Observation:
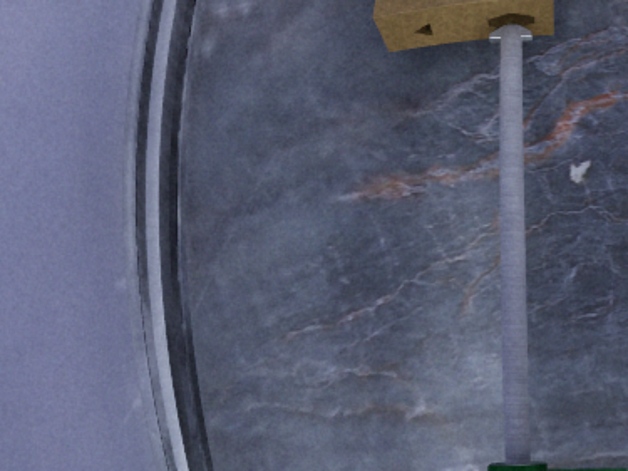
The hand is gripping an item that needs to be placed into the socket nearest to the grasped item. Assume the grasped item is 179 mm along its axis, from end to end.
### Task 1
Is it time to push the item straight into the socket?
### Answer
Yes. It's lined up and straight, so guide it straight in.
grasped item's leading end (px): [511, 26]
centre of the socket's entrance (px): [511, 21]
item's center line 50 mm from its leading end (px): [511, 141]
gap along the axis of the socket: 3 mm
